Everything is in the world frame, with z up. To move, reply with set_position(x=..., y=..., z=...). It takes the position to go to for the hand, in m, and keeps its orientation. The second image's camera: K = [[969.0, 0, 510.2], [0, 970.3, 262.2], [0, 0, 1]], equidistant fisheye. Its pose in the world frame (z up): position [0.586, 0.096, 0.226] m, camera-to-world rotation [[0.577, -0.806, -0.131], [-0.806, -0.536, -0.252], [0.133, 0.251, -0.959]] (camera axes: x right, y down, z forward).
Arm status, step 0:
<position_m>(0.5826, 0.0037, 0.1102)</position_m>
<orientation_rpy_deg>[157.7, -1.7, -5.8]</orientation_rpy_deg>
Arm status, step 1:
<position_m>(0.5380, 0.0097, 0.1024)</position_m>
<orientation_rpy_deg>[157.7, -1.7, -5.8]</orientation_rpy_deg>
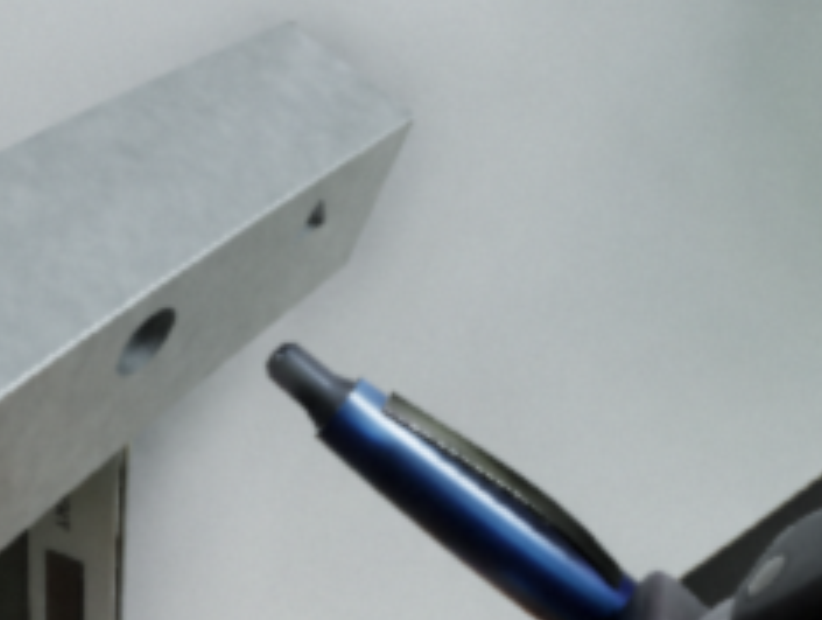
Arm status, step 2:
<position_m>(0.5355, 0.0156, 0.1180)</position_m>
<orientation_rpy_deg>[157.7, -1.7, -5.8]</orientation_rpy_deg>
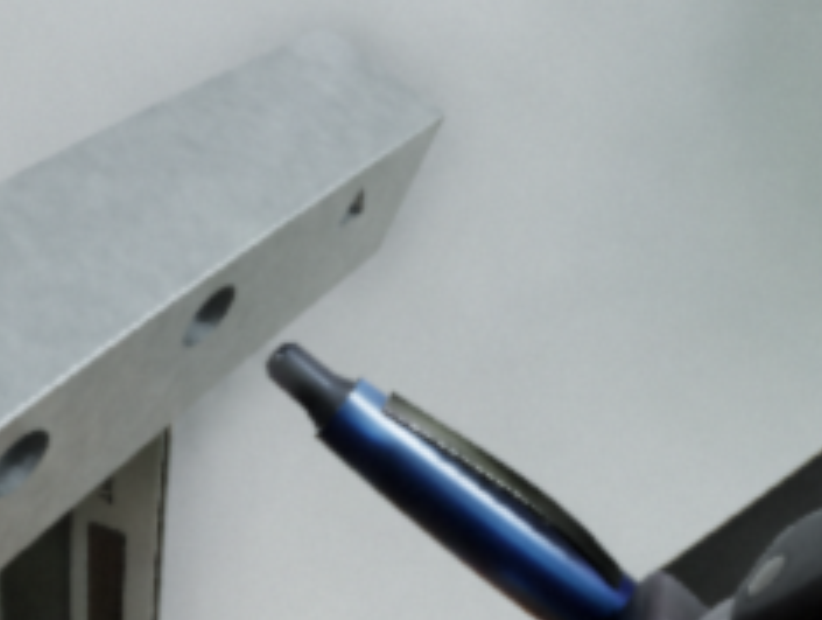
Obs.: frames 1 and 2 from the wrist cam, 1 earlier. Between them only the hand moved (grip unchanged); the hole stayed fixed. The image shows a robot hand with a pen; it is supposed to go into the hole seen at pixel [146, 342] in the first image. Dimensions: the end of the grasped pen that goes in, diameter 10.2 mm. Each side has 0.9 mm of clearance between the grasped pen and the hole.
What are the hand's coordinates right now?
(0.5355, 0.0156, 0.1180)
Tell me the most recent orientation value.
[157.7, -1.7, -5.8]
